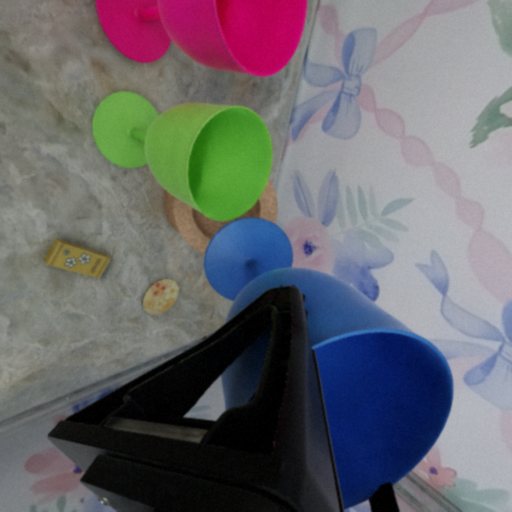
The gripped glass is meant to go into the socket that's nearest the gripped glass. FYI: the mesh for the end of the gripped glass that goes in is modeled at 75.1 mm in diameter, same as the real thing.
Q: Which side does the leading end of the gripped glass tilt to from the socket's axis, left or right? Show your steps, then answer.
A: Leading end at (249, 261)
50 mm back along its center line: (265, 287)
If it were straight, that would be at (259, 288)
The difference has a component of 5.2 px right
At about 1.44 px/mm, that's 5.2 / 1.44 = 3.6 mm
Its tail end leans asin(3.6 / 50) = 4° that way, so its leading end points left
So: Left
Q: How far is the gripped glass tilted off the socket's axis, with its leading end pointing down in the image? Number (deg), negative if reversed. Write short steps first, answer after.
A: Leading end at (249, 261)
50 mm back along its center line: (265, 287)
If it were straight, that would be at (259, 288)
The difference has a component of 0.9 px up in the image
At about 1.31 px/mm, that's 0.9 / 1.31 = 0.7 mm
Its tail end leans asin(0.7 / 50) = 1° that way, so its leading end points down in the image
So: 1
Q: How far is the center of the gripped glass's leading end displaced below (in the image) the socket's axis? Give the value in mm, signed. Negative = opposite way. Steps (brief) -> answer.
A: Leading end at (249, 261), socket at (226, 210)
Gap along the axis ≈ 118.4 mm
Pushed straight in, it lands at (235, 224)
Its miss has a component of 13.8 px down in the image
Scale that way ≈ 0.83 px/mm
Offset = 13.8 / 0.83 = 16.6 mm
So: 16.6
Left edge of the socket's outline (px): (192, 211)
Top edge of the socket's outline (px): (225, 175)
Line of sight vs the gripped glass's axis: 24°
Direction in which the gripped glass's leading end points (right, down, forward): [-0.23, -0.34, 0.91]
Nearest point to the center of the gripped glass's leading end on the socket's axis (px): (237, 243)
